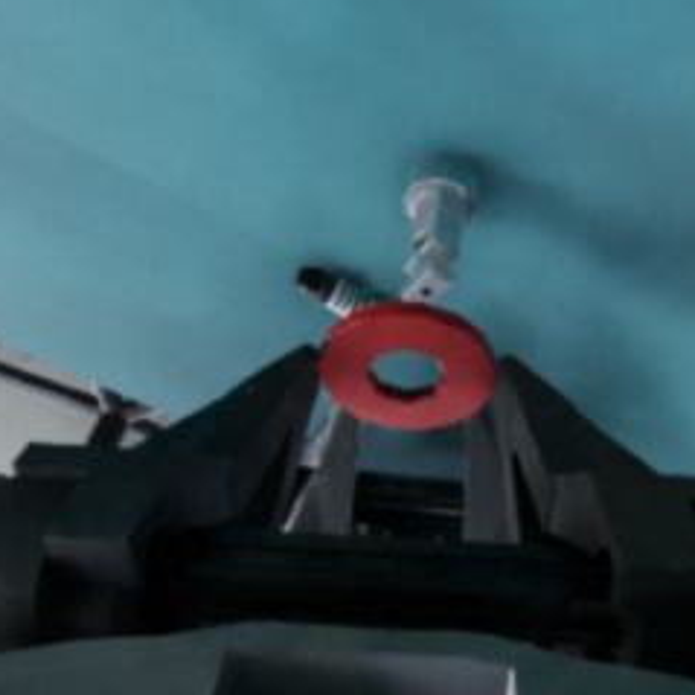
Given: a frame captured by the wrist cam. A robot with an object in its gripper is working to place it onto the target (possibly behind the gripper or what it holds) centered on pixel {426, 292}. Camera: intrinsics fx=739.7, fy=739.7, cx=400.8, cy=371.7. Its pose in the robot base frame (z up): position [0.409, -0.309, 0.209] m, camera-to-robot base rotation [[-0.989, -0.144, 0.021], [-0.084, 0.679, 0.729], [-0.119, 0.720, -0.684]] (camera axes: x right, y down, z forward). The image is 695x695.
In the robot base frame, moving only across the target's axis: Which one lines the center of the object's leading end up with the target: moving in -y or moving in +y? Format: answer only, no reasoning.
-y

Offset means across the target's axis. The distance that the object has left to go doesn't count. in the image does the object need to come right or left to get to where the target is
right

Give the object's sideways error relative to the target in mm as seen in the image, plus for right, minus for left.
-2 mm

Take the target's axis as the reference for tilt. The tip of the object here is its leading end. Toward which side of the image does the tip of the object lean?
Left

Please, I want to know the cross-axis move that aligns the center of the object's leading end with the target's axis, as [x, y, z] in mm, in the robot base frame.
[-2.1, -2.2, 0.0]

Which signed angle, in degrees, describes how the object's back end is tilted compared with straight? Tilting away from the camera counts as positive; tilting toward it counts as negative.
+3°

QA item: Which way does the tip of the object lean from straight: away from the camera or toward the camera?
The tip leans 3° toward the camera.

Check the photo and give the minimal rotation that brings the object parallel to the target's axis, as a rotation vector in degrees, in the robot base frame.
[3, 3, 0]

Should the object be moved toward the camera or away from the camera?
toward the camera

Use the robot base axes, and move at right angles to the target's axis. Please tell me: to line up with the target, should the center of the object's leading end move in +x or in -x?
-x

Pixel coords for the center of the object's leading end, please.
(407, 362)

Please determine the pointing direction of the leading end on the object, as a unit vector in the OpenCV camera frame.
[0.07, -0.76, 0.64]

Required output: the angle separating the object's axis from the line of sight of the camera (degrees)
49°

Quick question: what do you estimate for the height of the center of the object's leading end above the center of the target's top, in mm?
25 mm

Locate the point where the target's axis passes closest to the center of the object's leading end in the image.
(416, 358)

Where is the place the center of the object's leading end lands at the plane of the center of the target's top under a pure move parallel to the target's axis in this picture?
(417, 297)

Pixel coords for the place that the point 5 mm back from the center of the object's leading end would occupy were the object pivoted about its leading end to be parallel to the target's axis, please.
(405, 377)

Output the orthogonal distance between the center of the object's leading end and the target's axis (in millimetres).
3 mm
